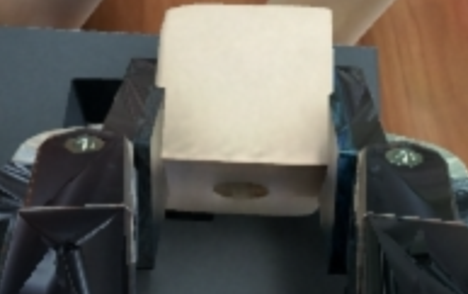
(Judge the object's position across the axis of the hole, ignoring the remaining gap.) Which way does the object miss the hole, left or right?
right

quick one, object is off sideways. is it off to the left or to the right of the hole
to the right

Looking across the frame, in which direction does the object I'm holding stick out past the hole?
To the right.

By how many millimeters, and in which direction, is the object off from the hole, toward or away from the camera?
3 mm toward the camera

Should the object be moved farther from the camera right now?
Yes

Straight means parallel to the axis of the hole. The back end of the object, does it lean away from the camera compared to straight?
No

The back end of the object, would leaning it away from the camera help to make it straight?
Yes

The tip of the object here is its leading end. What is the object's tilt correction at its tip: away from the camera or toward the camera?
The tip needs 7.1° toward the camera.
